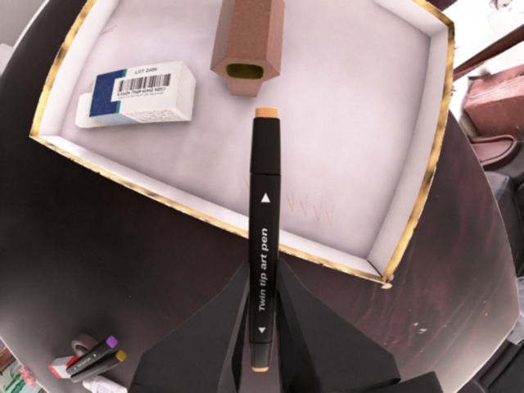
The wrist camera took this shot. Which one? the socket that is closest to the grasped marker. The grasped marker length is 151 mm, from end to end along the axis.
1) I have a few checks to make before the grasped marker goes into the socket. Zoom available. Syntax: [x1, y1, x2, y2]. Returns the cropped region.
[150, 30, 380, 260]
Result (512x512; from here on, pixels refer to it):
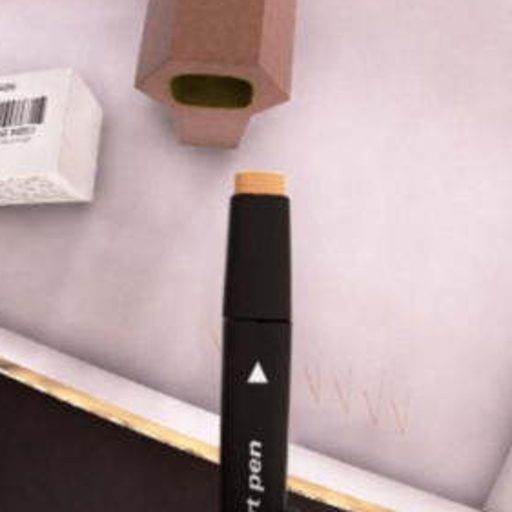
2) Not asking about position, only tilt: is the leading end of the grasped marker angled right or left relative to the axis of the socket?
Left
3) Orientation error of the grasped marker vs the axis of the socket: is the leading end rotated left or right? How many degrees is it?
3° left
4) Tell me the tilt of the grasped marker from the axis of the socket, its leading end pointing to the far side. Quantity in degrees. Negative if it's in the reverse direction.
0
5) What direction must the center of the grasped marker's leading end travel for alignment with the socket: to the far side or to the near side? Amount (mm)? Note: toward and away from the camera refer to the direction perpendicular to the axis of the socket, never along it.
14.5 mm to the far side
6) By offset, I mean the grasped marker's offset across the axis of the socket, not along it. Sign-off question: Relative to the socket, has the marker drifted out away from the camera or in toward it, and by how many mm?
In toward the camera, 14.5 mm
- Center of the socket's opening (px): (211, 92)
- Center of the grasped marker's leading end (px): (259, 176)
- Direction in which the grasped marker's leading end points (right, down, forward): [0.02, -0.99, -0.13]
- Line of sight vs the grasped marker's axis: 75°
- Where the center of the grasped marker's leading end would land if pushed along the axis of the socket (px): (268, 71)
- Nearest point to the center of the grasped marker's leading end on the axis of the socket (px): (201, 187)
